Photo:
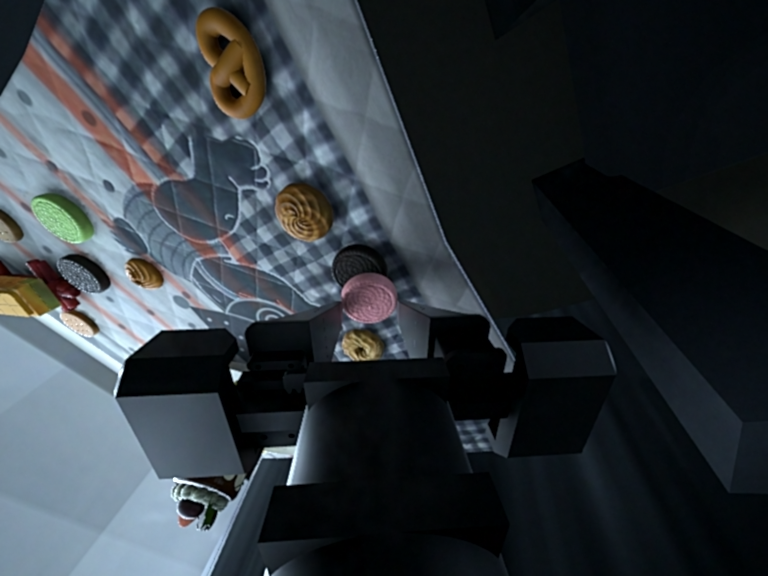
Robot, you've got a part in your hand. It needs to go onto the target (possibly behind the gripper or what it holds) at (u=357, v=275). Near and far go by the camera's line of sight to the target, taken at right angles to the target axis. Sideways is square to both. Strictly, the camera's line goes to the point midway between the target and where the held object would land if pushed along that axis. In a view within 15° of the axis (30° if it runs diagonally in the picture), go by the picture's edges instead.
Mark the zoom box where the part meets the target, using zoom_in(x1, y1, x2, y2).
zoom_in(310, 230, 440, 360)
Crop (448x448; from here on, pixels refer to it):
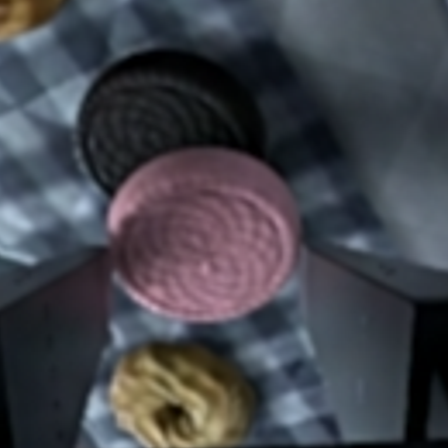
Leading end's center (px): (204, 223)
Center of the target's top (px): (164, 156)
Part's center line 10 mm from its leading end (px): (205, 254)
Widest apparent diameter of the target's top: 192 px
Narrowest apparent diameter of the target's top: 151 px
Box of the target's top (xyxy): [72, 70, 258, 231]
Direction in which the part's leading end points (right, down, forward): [-0.06, -0.60, 0.80]
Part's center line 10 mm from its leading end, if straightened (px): (193, 253)
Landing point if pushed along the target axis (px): (212, 201)
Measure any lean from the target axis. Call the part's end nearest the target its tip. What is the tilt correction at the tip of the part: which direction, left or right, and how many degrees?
Right, 13.6°
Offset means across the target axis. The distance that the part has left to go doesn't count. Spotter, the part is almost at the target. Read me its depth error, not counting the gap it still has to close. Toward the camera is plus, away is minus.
-6.3 mm
